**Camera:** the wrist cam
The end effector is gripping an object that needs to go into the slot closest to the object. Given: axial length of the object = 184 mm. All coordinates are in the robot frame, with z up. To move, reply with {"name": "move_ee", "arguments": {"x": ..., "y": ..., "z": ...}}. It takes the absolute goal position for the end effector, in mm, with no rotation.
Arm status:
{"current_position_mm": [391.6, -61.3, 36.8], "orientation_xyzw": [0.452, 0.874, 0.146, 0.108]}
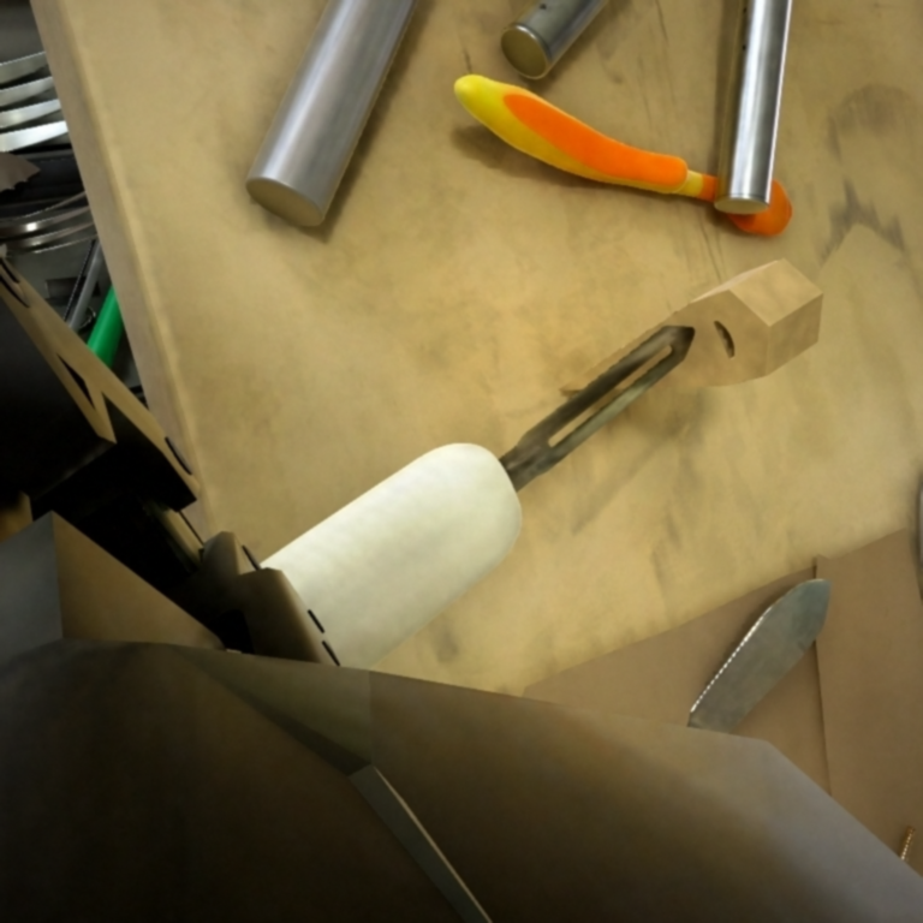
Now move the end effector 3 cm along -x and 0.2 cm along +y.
{"name": "move_ee", "arguments": {"x": 361.6, "y": -59.3, "z": 36.8}}
